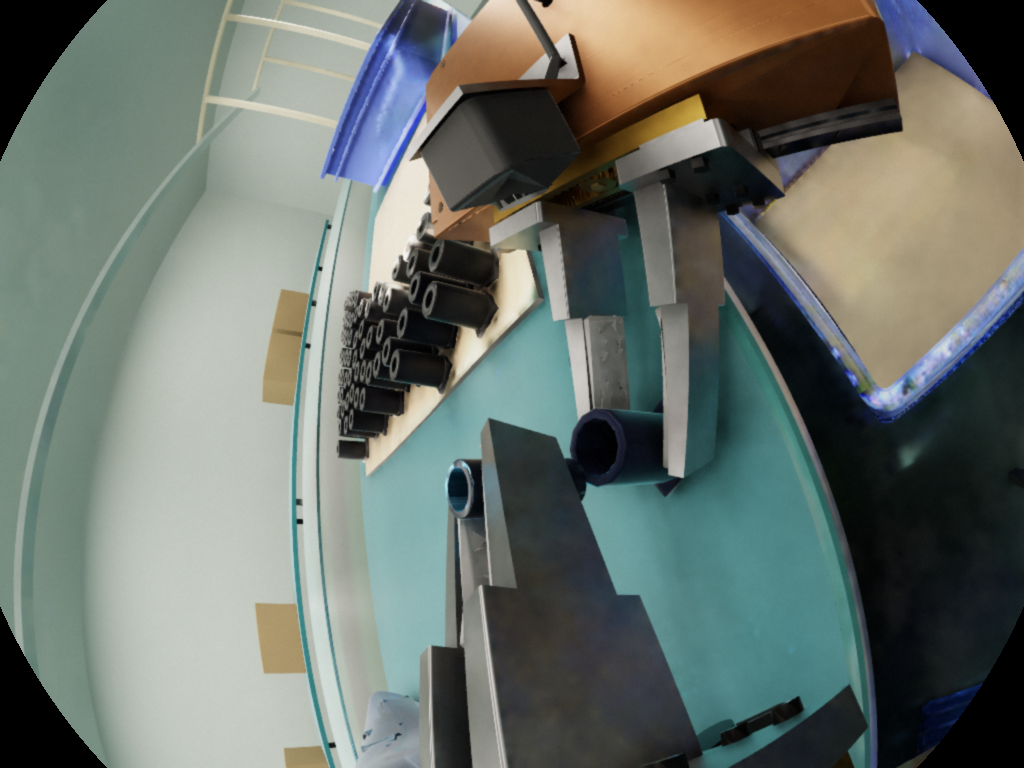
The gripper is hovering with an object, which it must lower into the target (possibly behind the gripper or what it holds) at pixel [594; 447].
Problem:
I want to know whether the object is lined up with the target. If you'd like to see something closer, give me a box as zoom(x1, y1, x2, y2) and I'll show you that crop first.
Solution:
zoom(420, 370, 640, 590)
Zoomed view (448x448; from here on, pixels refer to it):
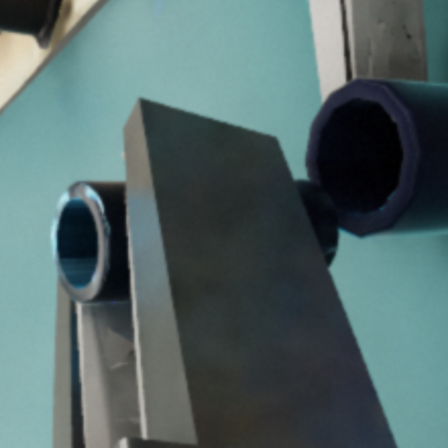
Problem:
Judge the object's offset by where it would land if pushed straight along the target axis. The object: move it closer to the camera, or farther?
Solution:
Closer
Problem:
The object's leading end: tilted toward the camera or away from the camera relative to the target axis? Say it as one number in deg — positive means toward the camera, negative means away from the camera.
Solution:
-1
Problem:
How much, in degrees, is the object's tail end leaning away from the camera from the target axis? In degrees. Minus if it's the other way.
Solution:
-1
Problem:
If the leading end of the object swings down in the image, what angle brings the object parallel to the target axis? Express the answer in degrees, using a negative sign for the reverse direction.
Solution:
1
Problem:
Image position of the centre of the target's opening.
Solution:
[356, 157]
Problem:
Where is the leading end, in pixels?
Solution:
[305, 230]
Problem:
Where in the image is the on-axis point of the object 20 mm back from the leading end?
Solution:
[168, 239]
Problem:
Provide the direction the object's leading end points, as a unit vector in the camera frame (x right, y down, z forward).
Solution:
[0.82, 0.11, 0.56]
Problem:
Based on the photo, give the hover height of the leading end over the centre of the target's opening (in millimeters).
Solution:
1
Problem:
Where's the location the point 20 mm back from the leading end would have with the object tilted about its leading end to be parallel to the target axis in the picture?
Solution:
[167, 235]
